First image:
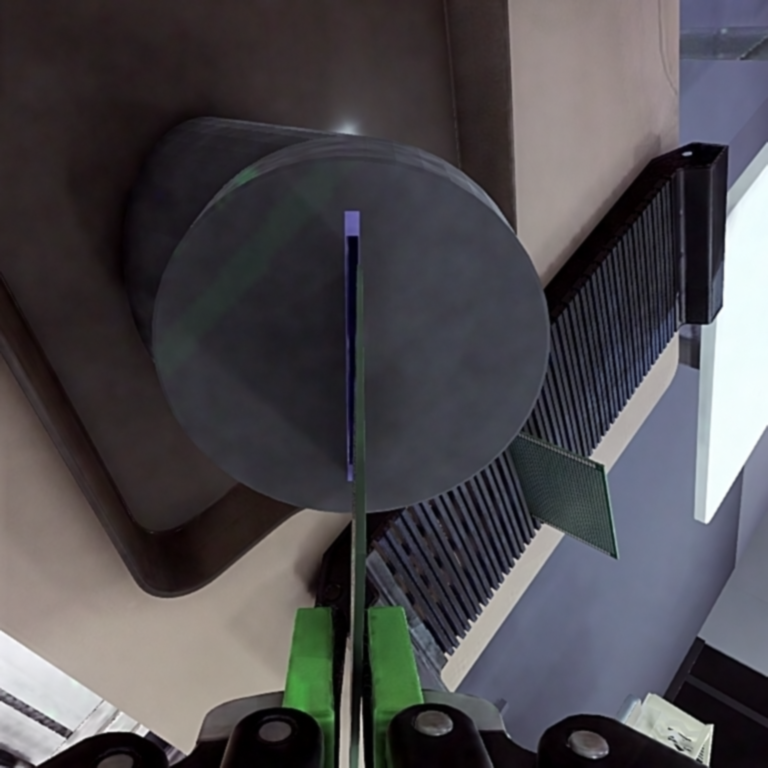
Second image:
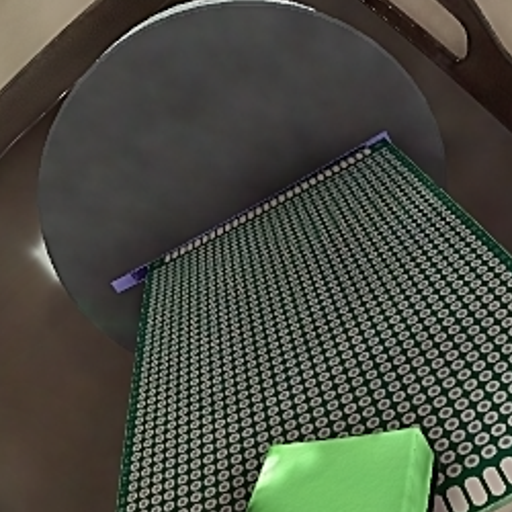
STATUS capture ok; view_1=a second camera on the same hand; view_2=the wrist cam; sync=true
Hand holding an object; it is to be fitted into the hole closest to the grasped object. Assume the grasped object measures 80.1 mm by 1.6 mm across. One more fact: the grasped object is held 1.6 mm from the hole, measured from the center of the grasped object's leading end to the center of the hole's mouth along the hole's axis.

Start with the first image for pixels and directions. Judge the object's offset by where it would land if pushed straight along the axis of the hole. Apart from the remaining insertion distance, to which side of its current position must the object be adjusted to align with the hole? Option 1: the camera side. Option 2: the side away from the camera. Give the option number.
1
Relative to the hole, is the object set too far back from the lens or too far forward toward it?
Too far back from the lens, 6.9 mm.
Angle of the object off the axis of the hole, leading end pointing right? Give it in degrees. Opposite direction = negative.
-0.4
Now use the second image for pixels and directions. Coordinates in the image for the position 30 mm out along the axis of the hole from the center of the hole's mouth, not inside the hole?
(256, 265)
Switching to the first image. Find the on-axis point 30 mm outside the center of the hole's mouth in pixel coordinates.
(351, 408)
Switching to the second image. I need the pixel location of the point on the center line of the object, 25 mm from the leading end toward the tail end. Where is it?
(277, 241)
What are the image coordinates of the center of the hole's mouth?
(247, 216)
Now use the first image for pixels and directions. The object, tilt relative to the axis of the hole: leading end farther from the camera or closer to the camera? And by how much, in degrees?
0.7° closer
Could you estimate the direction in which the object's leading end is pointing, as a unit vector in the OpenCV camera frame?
[-0.03, -0.50, 0.87]
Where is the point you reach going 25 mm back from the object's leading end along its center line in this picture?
(356, 424)
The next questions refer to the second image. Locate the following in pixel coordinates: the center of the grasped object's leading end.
(266, 204)
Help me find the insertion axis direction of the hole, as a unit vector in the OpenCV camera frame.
[-0.05, -0.26, 0.97]
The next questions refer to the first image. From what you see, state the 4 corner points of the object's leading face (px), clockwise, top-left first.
(357, 264), (362, 264), (356, 479), (352, 479)
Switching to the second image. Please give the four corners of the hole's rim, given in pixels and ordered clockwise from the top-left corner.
(130, 273), (365, 143), (370, 153), (136, 282)
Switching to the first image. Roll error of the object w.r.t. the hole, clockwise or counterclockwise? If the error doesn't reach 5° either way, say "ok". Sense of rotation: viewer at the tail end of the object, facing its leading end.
ok
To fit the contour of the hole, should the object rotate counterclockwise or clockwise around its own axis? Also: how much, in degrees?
1.3° counterclockwise
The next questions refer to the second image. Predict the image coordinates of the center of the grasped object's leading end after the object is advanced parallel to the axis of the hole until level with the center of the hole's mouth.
(265, 202)
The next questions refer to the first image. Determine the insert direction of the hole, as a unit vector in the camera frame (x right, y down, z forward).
[-0.02, -0.49, 0.87]
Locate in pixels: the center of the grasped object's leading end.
(356, 381)
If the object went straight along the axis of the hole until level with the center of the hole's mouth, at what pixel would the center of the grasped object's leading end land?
(356, 379)
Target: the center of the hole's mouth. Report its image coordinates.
(352, 360)
